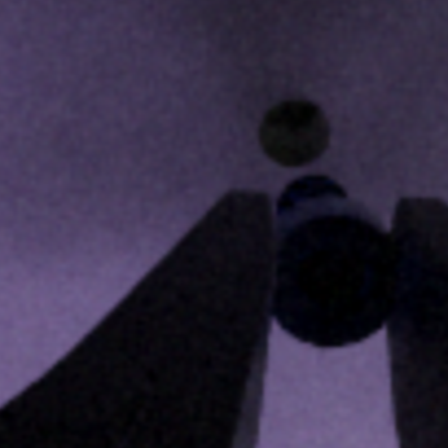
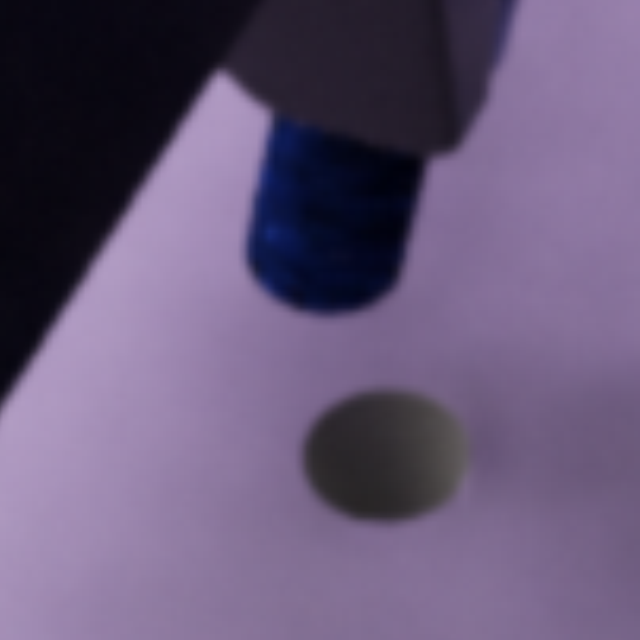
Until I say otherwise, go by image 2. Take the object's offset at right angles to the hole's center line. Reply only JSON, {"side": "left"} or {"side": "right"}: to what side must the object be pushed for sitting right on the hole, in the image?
{"side": "right"}
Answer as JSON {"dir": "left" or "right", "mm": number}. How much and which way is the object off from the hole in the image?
{"dir": "left", "mm": 2.8}
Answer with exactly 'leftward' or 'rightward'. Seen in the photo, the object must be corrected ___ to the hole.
rightward
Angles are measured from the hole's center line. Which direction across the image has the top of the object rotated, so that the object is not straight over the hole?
Right
